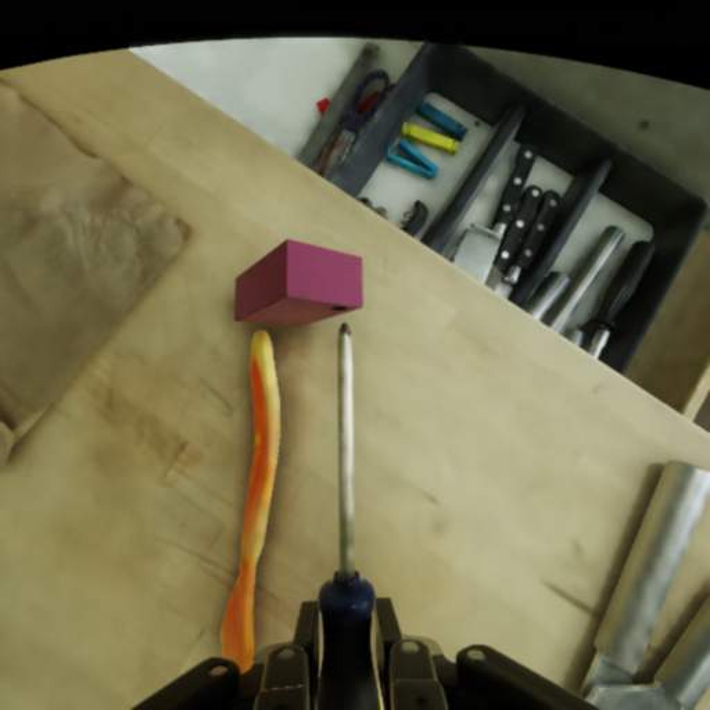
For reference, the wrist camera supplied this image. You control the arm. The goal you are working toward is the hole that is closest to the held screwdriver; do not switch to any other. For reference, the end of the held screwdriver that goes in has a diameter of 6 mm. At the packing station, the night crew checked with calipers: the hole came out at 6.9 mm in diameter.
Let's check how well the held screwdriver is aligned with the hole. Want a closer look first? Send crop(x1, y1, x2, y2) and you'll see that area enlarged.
crop(280, 260, 420, 400)
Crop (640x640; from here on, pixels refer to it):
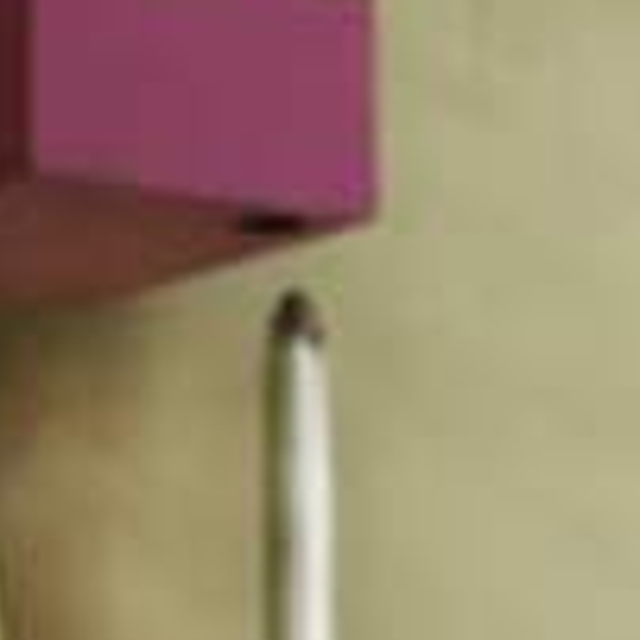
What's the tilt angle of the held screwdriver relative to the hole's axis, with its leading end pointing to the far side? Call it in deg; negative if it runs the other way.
0
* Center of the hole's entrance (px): [271, 225]
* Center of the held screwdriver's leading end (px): [294, 290]
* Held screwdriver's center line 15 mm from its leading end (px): [296, 458]
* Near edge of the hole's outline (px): [270, 216]
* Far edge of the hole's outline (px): [271, 233]
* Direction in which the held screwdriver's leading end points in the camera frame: [-0.01, -1.00, 0.09]
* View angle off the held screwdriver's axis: 80°
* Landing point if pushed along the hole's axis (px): [294, 219]
